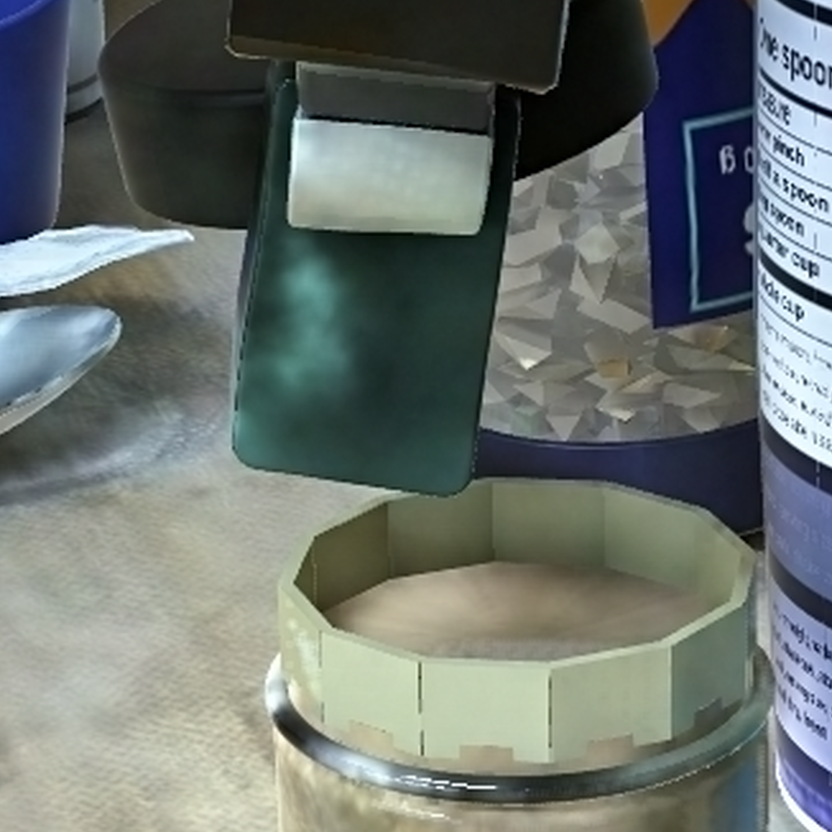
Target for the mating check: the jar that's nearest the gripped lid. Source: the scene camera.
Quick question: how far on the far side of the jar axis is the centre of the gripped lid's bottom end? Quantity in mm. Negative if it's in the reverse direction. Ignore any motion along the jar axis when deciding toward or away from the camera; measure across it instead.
14.9
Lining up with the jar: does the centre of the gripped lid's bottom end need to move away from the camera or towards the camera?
Towards
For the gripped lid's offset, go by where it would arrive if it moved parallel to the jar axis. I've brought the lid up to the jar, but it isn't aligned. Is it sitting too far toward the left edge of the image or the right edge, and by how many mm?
The left edge, 10.5 mm
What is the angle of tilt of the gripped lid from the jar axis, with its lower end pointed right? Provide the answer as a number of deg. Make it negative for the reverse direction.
10
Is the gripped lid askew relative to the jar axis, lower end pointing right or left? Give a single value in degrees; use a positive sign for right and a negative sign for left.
10
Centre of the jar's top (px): (517, 568)
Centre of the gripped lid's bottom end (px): (393, 134)
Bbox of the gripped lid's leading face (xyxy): [128, 39, 660, 238]
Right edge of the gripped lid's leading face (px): (661, 81)
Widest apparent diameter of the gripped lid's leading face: 543 px
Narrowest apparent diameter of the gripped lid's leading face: 166 px
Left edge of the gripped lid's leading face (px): (126, 186)
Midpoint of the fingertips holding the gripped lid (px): (363, 392)
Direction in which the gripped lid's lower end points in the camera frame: [0.19, 0.91, 0.37]
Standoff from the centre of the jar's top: 37.5 mm
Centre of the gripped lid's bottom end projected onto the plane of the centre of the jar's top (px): (404, 508)
